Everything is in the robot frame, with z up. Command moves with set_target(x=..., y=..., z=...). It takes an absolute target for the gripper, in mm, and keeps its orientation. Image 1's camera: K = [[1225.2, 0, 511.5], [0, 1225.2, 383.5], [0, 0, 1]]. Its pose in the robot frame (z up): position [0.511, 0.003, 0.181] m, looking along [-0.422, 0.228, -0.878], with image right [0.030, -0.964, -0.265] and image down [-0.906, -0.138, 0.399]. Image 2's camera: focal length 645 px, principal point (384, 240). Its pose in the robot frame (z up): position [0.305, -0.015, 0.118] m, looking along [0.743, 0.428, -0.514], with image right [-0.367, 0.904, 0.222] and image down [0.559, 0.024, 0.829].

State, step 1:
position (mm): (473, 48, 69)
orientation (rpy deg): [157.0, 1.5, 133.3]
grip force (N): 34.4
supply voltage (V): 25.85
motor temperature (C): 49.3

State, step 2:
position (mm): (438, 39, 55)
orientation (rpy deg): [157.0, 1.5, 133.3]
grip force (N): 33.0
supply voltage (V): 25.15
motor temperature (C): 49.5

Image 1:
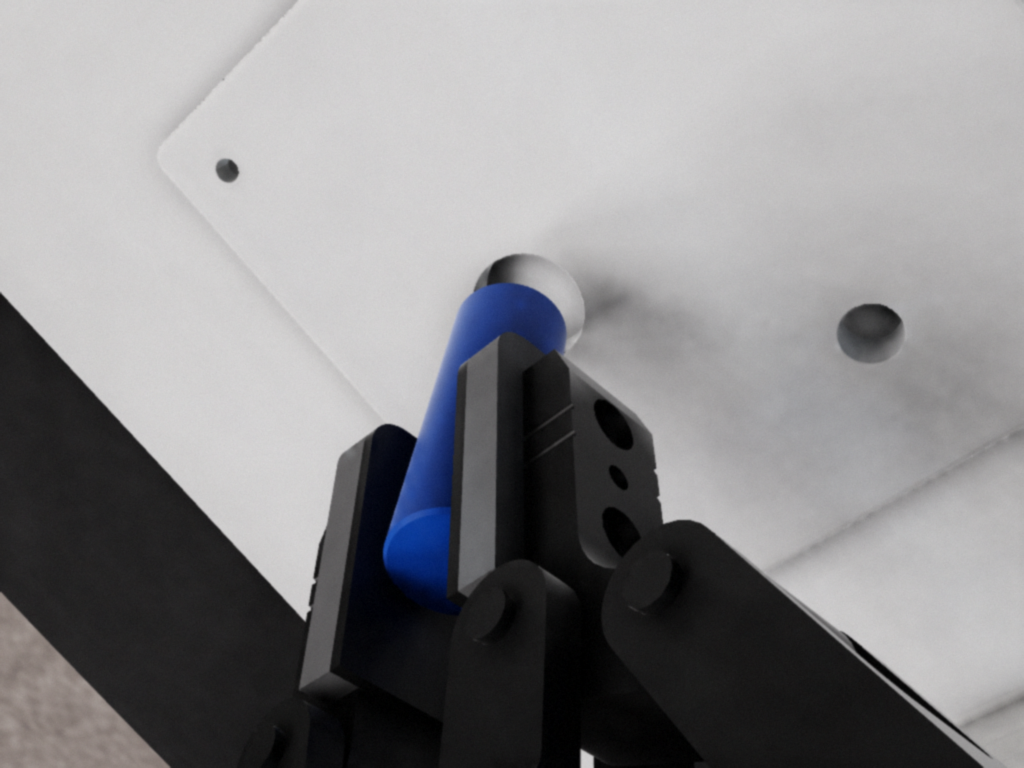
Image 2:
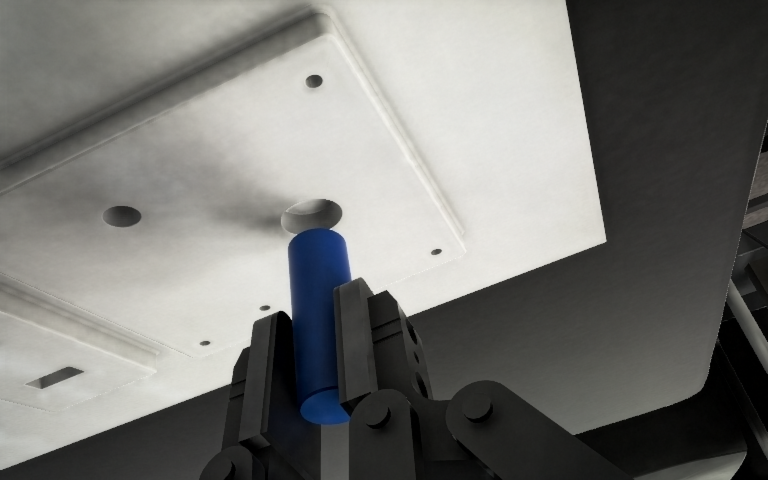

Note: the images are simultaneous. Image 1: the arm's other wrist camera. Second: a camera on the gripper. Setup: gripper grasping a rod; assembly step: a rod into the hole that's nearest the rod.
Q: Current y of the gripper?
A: 39 mm

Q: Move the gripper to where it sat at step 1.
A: set_target(x=473, y=48, z=69)
